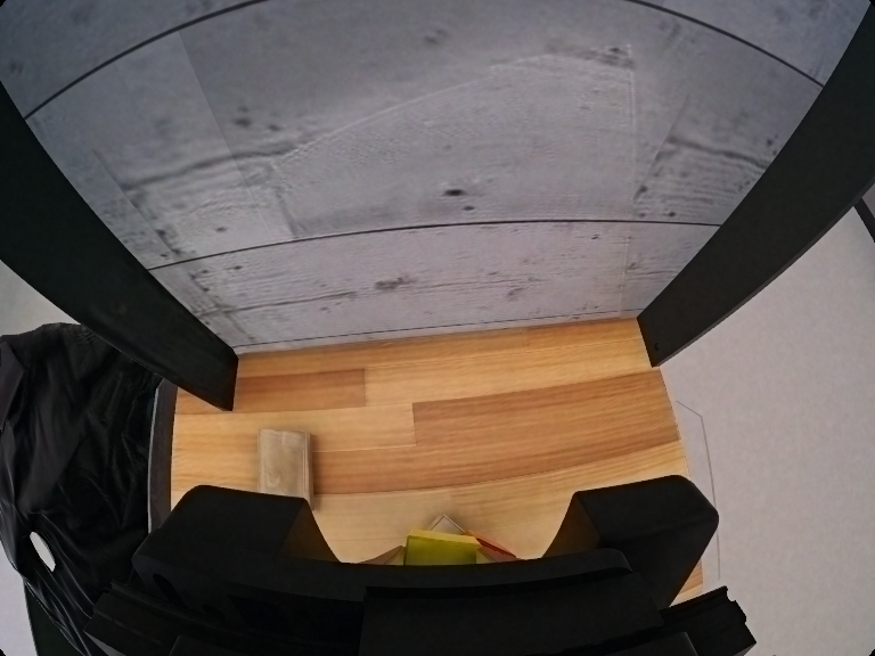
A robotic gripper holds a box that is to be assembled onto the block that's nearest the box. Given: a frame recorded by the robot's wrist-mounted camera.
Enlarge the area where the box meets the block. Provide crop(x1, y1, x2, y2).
crop(310, 420, 540, 650)
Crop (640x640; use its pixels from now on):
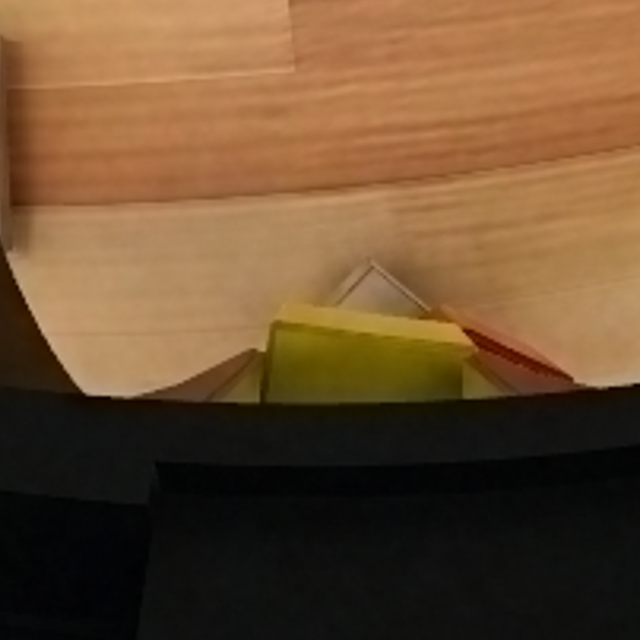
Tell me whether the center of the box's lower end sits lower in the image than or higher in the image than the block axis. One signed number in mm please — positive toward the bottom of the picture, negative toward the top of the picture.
-9.9
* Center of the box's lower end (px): (358, 398)
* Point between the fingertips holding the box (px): (350, 370)
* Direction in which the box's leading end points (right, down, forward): [0.00, 0.43, 0.90]
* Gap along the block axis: 3.6 mm
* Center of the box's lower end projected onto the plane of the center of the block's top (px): (358, 394)
